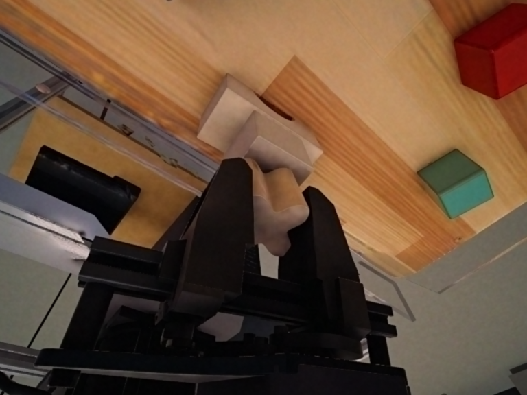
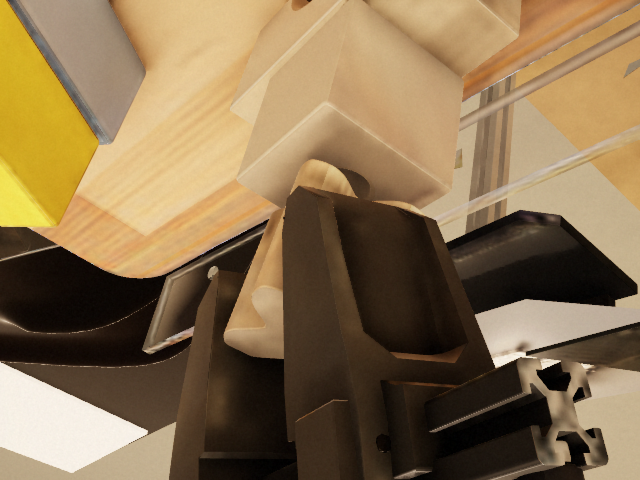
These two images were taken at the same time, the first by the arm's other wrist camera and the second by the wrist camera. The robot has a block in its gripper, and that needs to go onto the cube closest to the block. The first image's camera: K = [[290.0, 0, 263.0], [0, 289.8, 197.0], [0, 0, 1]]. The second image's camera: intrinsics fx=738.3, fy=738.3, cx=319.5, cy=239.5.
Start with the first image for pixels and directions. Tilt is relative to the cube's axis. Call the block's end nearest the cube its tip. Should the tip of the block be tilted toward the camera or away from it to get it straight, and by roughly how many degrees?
Toward the camera, 3°
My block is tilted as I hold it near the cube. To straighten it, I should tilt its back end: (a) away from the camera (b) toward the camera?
a
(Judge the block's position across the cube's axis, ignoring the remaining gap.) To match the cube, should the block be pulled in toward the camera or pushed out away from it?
Pulled in
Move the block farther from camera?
No
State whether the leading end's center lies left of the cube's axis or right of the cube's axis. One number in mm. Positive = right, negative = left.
-4.8
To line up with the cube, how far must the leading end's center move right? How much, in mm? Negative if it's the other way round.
+4.8
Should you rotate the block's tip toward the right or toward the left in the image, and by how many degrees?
Toward the right, 3°
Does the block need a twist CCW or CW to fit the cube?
It needs a 14° twist CW.
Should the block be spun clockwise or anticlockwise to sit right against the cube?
clockwise
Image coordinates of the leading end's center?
[258, 187]
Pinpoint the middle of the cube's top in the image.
[268, 178]
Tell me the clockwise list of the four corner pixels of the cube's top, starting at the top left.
[258, 135], [315, 169], [276, 214], [220, 187]
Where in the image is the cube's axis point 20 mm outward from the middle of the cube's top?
[273, 207]
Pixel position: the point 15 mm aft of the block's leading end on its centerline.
[263, 207]
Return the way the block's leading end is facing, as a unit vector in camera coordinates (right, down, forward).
[-0.14, -0.55, 0.82]
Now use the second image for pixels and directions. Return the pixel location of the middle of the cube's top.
[339, 186]
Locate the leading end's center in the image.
[344, 219]
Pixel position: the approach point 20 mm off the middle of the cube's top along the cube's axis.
[317, 276]
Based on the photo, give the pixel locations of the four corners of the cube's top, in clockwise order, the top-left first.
[232, 181], [325, 101], [455, 192], [350, 253]
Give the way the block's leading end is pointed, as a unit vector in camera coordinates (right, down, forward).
[0.25, -0.76, 0.60]
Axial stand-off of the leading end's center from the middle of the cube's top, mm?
3.8 mm
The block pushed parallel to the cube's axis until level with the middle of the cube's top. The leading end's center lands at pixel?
[347, 203]
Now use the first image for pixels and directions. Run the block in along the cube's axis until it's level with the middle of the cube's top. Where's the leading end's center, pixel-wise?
[257, 182]
